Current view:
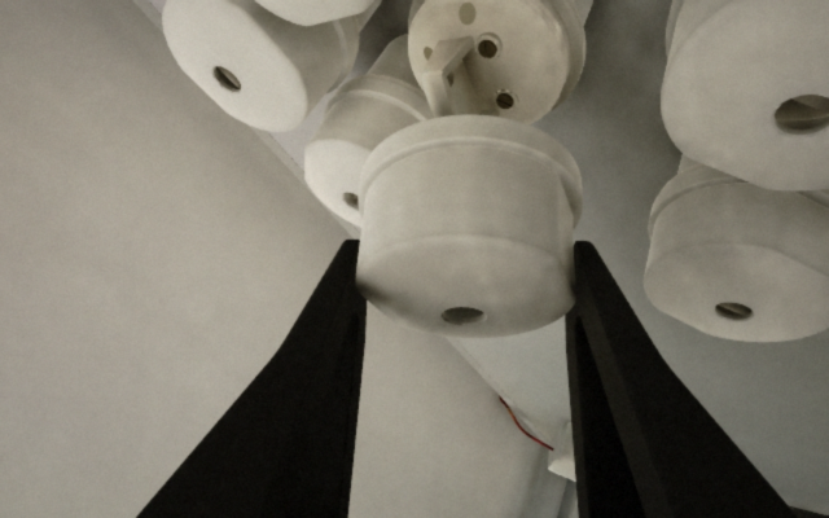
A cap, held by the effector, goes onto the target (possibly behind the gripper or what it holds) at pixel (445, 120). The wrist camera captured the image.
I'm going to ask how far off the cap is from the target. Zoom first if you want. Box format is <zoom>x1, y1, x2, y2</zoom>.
<zoom>350, 80, 670, 400</zoom>
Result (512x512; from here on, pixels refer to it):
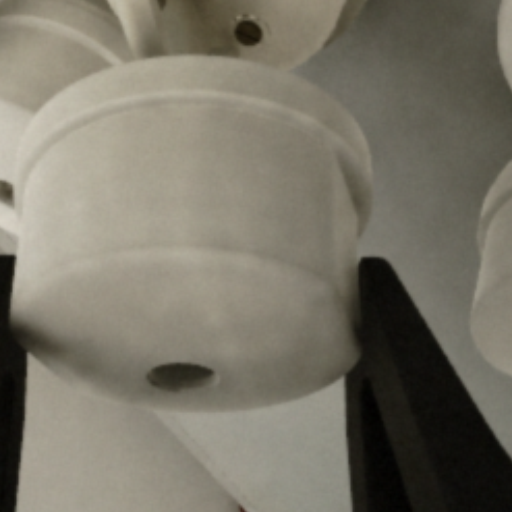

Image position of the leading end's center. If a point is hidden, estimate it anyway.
(189, 182)

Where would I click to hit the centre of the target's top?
(153, 63)

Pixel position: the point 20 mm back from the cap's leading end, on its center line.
(185, 301)

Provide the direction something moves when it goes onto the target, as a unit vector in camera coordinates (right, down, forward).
[0.40, -0.79, 0.46]

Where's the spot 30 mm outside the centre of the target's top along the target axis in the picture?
(73, 209)

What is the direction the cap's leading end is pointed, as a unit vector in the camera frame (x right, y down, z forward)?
[0.08, -0.86, 0.50]

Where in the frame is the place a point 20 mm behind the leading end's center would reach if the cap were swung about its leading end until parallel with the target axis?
(137, 291)

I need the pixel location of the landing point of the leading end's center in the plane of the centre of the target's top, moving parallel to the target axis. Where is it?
(226, 104)

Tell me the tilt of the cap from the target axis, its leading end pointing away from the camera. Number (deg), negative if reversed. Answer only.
4.8

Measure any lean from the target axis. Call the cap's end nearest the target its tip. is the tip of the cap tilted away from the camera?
yes

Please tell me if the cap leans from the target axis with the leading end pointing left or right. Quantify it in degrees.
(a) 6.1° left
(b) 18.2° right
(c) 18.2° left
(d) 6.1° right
c

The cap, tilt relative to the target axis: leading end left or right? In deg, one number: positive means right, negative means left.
-18.2
